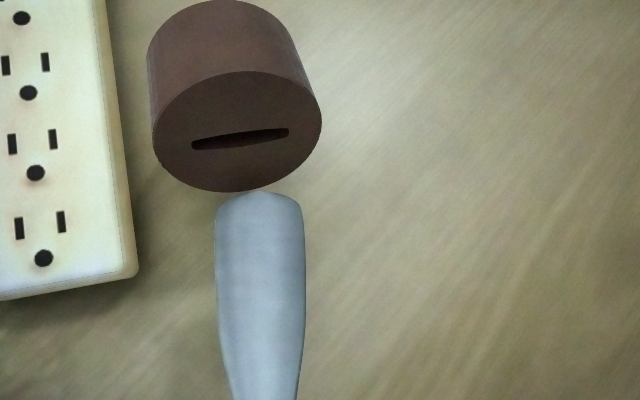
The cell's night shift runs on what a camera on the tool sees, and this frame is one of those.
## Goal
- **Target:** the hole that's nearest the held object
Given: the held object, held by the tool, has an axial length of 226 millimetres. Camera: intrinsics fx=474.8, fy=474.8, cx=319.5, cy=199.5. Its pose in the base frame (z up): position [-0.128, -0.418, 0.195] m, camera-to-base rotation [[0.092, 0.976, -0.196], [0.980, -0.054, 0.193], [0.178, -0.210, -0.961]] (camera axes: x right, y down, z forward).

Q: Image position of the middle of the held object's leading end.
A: x=259, y=192
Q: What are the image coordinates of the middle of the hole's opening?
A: x=241, y=139
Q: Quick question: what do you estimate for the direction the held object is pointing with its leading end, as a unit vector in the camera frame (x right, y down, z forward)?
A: [-0.09, -0.79, 0.61]
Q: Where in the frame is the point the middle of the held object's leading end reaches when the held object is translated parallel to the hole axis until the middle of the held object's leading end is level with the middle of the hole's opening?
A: x=252, y=164
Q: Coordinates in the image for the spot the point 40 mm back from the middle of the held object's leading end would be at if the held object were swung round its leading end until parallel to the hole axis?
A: x=294, y=329
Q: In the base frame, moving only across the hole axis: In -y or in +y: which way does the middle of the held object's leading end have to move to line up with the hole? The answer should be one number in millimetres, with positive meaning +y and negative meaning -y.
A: -3.1
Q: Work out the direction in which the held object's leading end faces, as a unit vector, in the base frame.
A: [-0.90, 0.08, -0.44]
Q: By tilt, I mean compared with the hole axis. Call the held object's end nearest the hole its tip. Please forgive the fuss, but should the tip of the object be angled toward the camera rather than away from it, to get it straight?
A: Yes
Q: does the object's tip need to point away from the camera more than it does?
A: no
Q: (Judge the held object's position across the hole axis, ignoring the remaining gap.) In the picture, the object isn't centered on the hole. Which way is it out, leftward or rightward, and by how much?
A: Rightward, 1.4 mm
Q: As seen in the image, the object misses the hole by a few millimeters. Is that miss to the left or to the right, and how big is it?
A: To the right, 1.4 mm
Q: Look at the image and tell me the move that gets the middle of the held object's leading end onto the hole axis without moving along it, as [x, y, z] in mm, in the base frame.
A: [-4.2, -3.1, 9.3]
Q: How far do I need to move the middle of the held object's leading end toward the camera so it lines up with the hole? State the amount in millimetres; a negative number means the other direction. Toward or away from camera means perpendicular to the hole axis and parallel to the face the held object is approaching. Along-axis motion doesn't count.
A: 10.6
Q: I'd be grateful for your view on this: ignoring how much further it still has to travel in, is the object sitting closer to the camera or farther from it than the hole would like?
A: farther
